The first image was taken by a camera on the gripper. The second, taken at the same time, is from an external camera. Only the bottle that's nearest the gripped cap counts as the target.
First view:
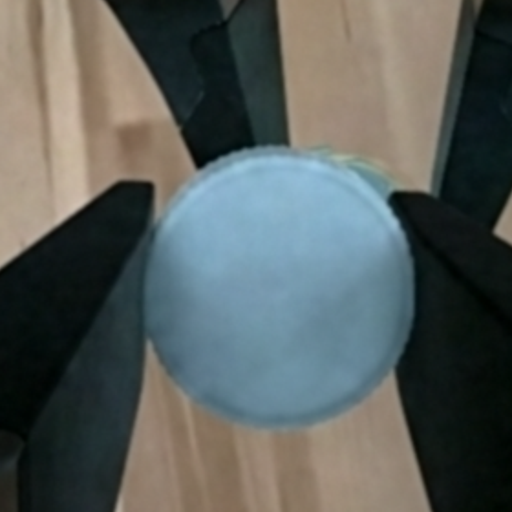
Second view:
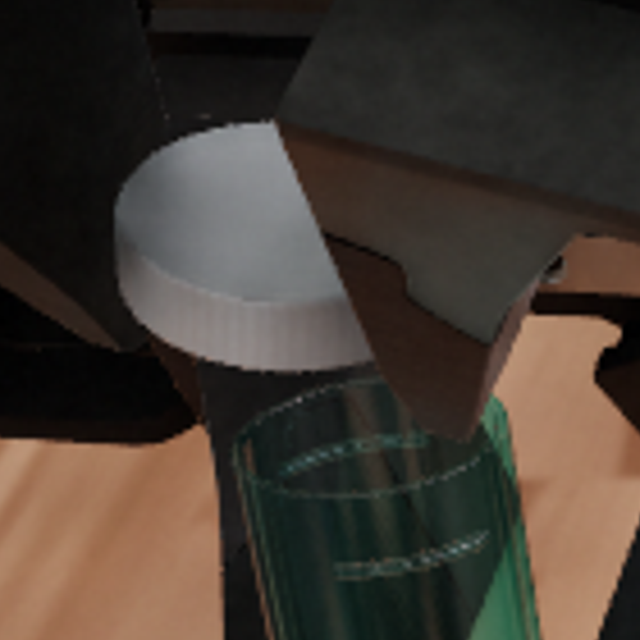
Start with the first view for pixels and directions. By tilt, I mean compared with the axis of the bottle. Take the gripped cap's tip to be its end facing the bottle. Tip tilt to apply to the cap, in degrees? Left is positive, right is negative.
-12°
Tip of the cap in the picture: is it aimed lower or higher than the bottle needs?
higher
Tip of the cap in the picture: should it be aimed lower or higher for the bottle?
lower
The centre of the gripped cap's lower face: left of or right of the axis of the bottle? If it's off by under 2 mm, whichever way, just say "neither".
Left
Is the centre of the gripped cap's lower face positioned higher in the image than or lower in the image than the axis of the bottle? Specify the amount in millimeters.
1 mm lower
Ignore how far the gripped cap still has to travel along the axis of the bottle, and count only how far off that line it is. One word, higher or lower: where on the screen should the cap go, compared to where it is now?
higher
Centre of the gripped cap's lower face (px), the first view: (274, 275)
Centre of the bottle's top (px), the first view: (330, 254)
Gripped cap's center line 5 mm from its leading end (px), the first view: (278, 288)
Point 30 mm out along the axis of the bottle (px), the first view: (299, 284)
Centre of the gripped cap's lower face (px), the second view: (287, 277)
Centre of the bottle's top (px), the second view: (369, 432)
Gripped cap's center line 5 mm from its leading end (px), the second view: (286, 225)
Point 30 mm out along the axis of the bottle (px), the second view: (311, 85)
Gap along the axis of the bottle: 14 mm
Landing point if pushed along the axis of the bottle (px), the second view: (315, 435)
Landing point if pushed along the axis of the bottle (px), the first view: (292, 262)
